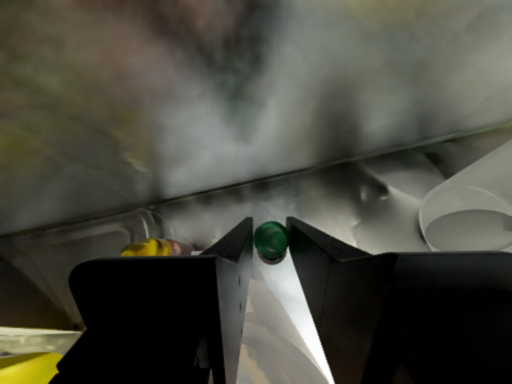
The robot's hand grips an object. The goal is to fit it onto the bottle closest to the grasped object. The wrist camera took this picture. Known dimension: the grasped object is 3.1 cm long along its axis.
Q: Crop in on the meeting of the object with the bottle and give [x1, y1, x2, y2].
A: [220, 180, 320, 280]
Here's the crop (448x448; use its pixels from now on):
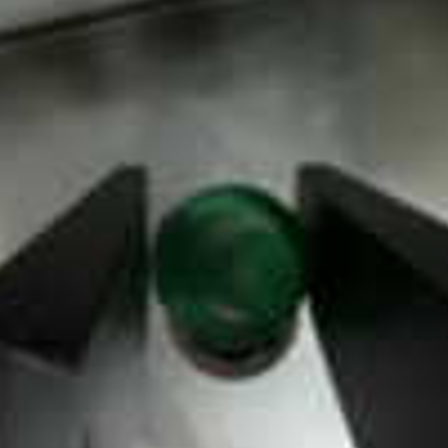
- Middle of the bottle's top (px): (232, 304)
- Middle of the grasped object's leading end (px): (220, 259)
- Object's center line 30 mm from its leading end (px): (245, 268)
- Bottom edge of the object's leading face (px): (221, 336)
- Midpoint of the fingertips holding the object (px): (213, 202)
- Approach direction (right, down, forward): [0.11, 0.34, 0.93]
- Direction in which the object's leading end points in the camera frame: [-0.01, 0.22, 0.97]

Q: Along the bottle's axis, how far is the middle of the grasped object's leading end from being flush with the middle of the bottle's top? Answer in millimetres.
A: Can't tell exactly from nearly end-on: roughly 0 to 8 mm. A side view would help.
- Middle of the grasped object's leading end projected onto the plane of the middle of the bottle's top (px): (222, 262)

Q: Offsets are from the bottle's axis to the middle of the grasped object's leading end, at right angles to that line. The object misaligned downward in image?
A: No

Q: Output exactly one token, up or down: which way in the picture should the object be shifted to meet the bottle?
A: down

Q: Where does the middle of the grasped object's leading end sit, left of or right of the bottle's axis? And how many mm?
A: Left, 1.3 mm

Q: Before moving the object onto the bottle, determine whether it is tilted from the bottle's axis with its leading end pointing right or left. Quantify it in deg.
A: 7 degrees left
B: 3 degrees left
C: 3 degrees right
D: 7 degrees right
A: A

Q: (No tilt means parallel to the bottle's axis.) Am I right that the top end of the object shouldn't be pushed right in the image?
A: Yes

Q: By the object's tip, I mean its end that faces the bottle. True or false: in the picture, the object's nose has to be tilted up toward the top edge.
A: False

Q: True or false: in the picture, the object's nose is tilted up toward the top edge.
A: True
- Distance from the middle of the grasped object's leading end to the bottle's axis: 6.0 mm
